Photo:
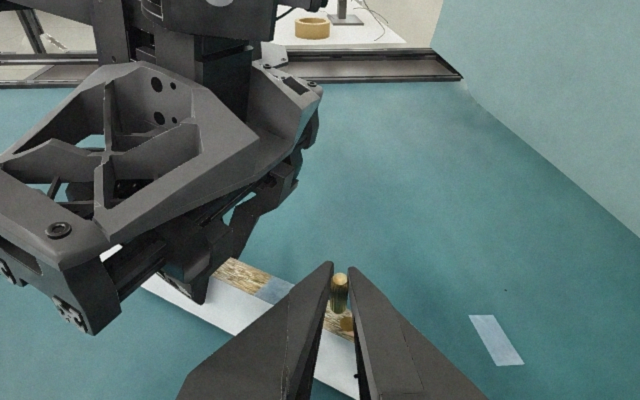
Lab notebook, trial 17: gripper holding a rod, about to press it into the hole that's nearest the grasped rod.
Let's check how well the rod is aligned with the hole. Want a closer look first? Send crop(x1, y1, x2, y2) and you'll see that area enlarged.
crop(290, 240, 390, 340)
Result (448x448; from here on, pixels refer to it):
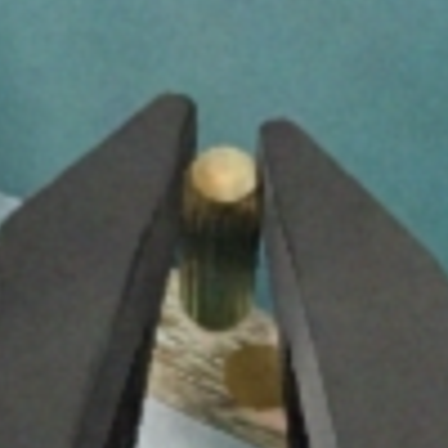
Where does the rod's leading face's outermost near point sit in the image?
[211, 338]
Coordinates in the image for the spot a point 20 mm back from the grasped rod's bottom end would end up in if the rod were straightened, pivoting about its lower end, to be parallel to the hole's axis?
[228, 183]
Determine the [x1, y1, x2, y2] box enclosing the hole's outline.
[222, 343, 298, 411]
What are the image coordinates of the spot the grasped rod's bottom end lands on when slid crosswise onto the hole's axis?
[267, 328]
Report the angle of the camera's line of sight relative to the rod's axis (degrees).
29°
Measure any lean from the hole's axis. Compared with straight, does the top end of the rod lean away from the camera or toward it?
toward
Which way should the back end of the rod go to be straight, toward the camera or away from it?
Away from the camera, by 6°.
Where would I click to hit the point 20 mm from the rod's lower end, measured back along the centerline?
[222, 200]
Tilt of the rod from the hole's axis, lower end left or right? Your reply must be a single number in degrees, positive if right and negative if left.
1
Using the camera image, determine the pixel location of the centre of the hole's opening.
[260, 376]
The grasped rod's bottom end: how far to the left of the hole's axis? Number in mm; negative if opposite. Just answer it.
5.5
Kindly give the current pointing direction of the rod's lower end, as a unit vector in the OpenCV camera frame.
[0.00, 0.73, 0.69]
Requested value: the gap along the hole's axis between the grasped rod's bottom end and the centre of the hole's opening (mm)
8.7 mm
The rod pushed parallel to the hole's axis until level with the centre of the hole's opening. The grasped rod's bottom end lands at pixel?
[210, 355]
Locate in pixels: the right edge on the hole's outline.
[298, 382]
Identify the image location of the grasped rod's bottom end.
[215, 307]
